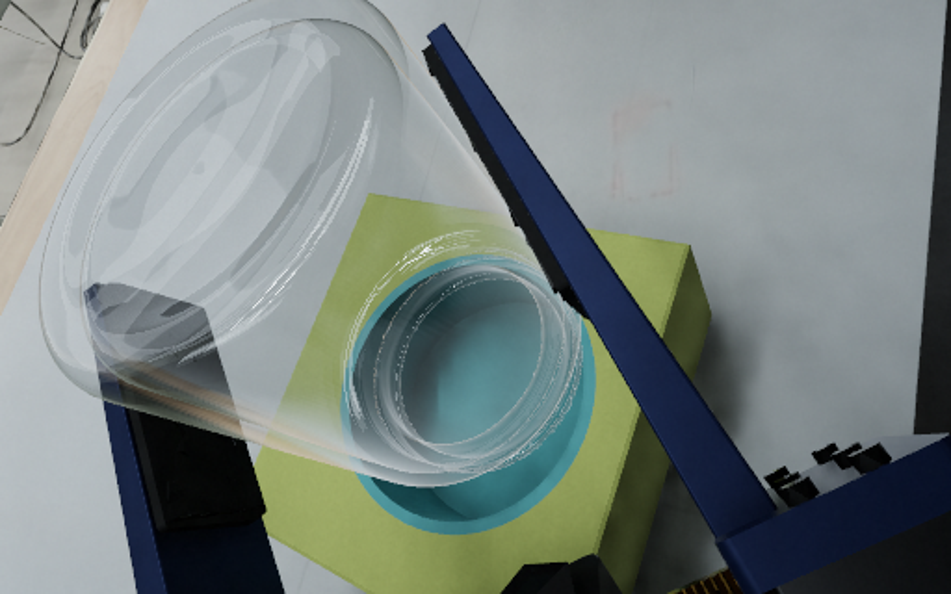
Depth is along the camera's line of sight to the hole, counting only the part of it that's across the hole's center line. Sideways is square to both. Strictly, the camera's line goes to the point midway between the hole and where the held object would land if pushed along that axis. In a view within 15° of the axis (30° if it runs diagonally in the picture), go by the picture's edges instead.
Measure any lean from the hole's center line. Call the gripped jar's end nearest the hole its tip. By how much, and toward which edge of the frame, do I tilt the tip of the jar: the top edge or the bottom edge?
3° toward the top edge

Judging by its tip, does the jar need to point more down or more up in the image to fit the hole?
up

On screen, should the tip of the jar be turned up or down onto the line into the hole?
up

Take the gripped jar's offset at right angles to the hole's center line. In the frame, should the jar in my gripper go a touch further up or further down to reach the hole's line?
down

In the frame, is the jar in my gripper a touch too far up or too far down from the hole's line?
up

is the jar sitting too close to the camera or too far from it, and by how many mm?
too close to the camera, 6 mm

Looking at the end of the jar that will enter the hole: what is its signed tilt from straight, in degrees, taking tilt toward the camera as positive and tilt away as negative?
4°

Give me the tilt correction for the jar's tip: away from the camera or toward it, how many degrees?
Away from the camera, 4°
